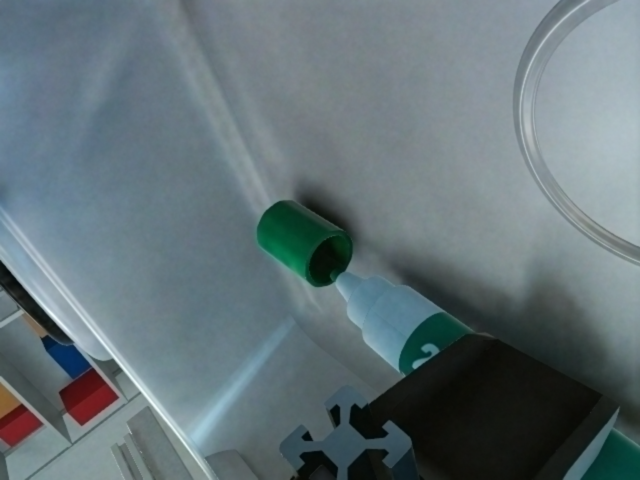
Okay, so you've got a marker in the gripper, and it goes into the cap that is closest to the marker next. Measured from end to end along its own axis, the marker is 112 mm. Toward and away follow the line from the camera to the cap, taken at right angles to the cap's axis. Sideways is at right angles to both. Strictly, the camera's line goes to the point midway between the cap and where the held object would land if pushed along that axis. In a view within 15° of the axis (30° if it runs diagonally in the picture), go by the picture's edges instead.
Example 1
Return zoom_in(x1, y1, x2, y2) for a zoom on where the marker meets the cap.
zoom_in(280, 210, 410, 340)
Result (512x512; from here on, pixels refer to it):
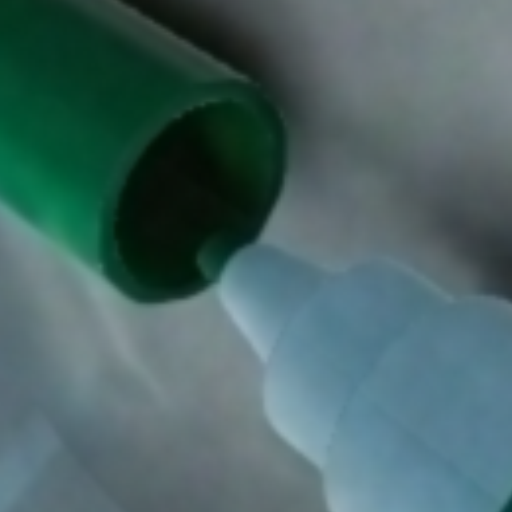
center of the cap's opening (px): (198, 196)
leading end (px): (213, 248)
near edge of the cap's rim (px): (141, 156)
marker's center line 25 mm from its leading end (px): (463, 443)
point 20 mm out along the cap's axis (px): (406, 334)
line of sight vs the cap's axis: 50 degrees
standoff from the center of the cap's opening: 0.8 mm
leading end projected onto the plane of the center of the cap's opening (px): (206, 243)
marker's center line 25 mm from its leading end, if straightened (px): (478, 430)
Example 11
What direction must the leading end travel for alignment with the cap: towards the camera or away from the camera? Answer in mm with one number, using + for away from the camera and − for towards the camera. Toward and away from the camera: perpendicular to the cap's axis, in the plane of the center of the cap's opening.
-3.7
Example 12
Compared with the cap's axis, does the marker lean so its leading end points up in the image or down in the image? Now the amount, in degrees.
up, 3 degrees
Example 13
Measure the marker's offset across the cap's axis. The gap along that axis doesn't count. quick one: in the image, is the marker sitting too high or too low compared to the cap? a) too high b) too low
b
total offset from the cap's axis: 4.4 mm
